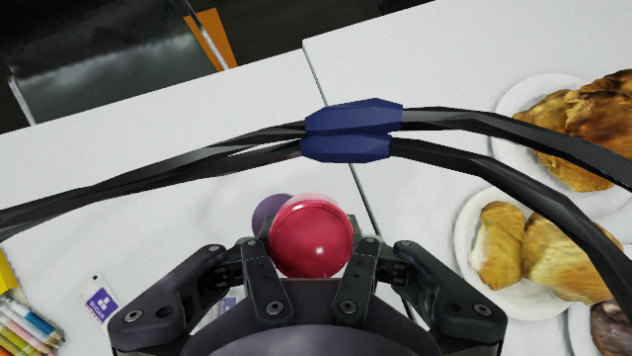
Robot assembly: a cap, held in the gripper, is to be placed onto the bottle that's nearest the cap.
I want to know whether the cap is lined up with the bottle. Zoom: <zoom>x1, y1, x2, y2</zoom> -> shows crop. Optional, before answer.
<zoom>220, 120, 420, 320</zoom>
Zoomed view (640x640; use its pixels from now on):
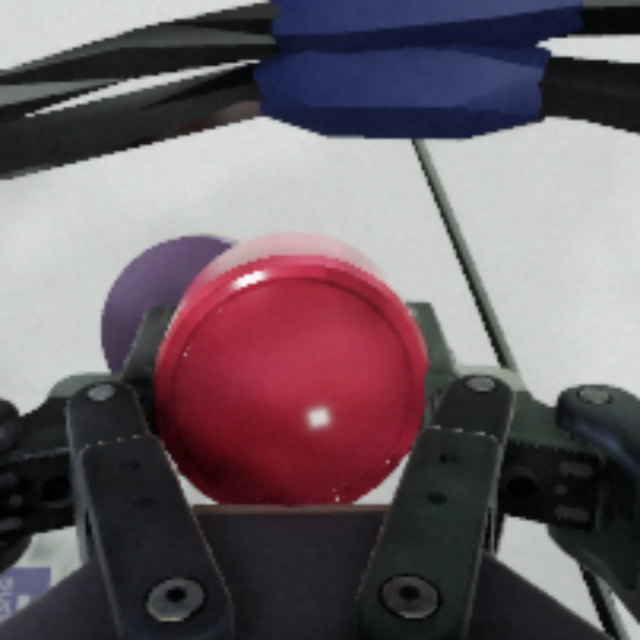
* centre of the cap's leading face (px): (289, 348)
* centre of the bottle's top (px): (192, 326)
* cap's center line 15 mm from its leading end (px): (290, 372)
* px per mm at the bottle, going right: 4.4
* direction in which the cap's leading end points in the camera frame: [-0.03, -0.13, 0.99]
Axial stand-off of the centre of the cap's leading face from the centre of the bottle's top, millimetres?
Unclear from nearly end-on: roughly 0 to 18 mm. A look from the side would settle it.
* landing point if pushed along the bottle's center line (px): (288, 347)
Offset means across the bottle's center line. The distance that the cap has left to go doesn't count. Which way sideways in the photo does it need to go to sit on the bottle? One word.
left
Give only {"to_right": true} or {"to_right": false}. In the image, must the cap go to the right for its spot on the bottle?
{"to_right": false}
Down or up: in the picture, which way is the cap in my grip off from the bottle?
down
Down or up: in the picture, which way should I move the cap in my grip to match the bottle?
up
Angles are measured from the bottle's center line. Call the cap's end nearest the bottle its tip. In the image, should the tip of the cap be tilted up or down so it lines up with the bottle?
down
